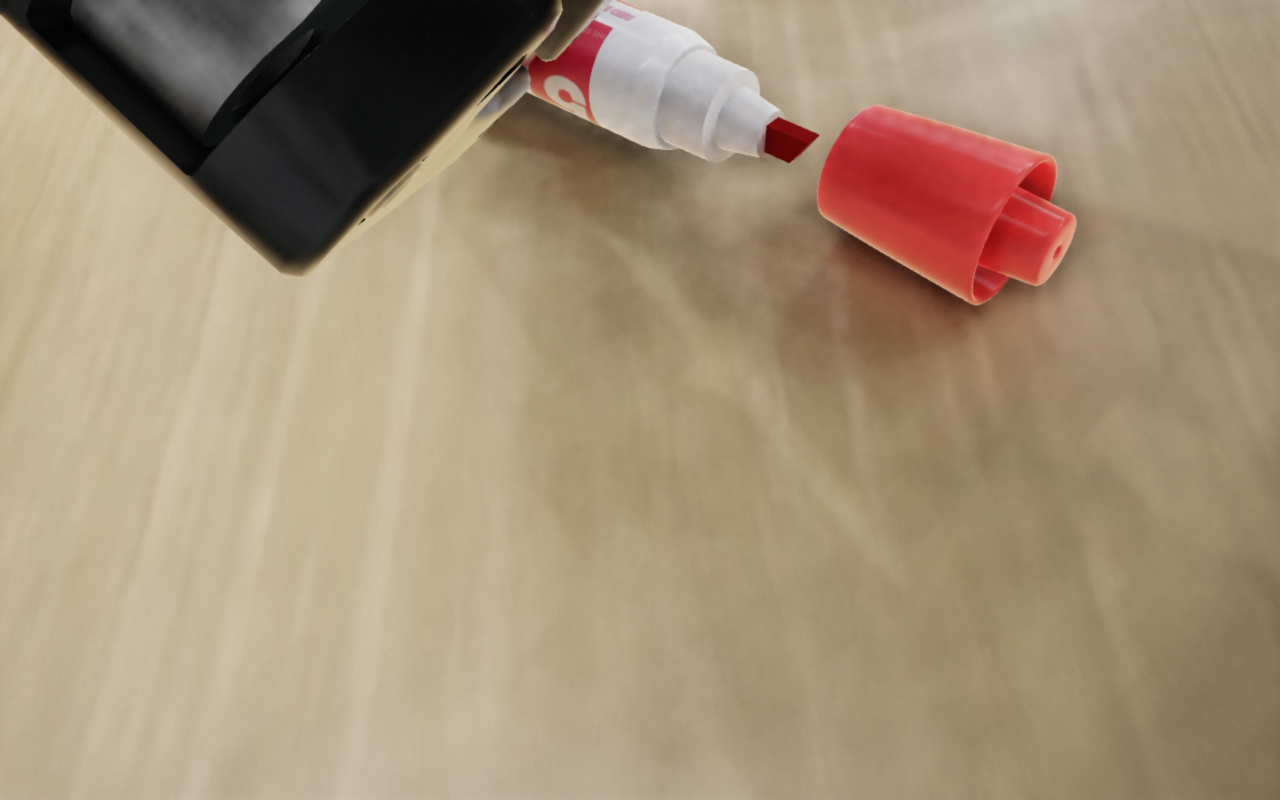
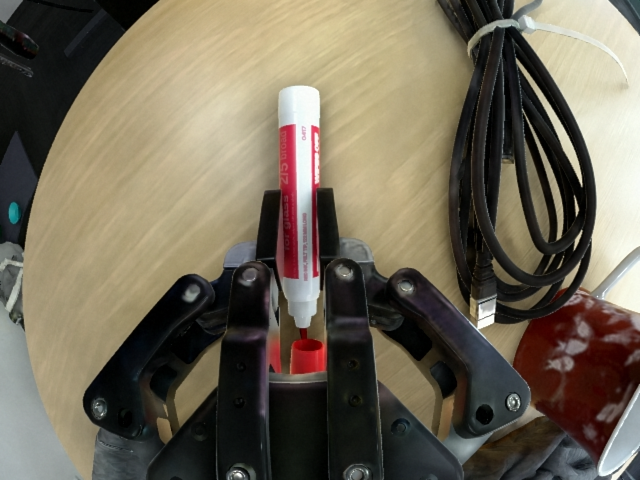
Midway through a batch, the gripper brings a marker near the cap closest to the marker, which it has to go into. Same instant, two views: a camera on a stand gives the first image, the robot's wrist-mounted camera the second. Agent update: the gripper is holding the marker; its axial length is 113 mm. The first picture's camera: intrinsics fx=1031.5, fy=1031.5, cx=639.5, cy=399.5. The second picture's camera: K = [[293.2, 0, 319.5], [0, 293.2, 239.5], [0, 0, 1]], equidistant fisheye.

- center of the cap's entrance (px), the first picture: (853, 162)
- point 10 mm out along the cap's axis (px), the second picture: (307, 326)
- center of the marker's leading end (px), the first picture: (813, 147)
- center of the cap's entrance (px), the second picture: (307, 345)
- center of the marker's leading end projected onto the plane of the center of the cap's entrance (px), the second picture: (303, 347)
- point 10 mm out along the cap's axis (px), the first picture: (789, 134)
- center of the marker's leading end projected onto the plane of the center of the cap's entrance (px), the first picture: (843, 160)
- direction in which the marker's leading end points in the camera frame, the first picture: [0.76, 0.47, -0.44]
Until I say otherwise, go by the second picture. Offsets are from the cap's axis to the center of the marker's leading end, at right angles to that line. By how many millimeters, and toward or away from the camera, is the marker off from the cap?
2.0 mm toward the camera.
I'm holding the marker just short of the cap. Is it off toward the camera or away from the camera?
It's off toward the camera.
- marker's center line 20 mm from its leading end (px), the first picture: (690, 93)
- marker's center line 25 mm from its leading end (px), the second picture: (302, 287)
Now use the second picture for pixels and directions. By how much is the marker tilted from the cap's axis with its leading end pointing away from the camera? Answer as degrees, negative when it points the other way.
1
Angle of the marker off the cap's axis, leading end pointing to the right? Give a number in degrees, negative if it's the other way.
1
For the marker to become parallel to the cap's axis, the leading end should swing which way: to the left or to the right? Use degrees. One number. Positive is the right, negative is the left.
-1
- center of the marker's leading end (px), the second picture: (303, 338)
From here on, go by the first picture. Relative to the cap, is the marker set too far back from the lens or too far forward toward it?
Too far forward toward the lens, 2.8 mm.
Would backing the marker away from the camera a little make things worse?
No
